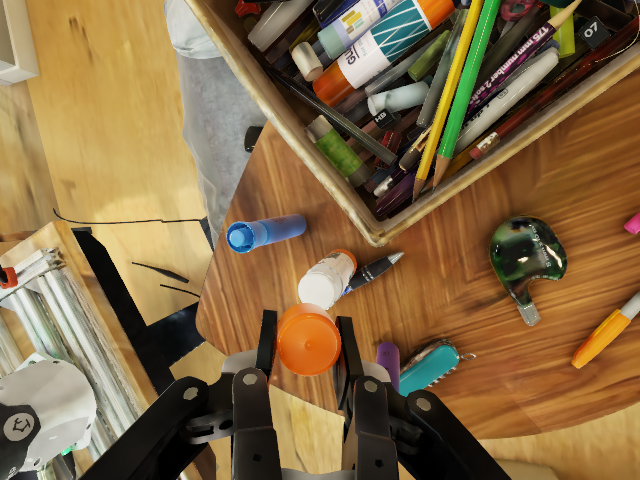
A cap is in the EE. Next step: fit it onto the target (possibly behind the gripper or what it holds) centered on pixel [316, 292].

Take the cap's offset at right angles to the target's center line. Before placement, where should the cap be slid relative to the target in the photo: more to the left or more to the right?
It should be slid more to the left.

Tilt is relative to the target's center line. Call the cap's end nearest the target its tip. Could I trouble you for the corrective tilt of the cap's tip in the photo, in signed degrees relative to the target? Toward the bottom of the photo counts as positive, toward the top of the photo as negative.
-7°

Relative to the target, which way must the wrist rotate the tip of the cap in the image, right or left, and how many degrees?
Right, 19 degrees

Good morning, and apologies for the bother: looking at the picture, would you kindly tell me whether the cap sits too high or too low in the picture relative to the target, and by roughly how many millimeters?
Too low, by 8.8 mm

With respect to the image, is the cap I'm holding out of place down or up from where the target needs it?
down
